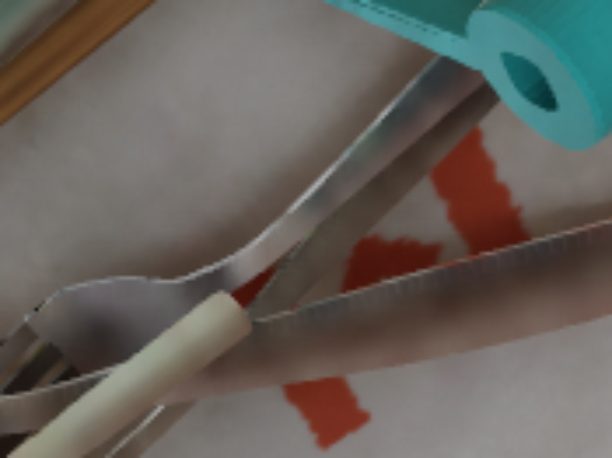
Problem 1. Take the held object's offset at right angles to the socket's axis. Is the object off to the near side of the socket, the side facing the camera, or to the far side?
far
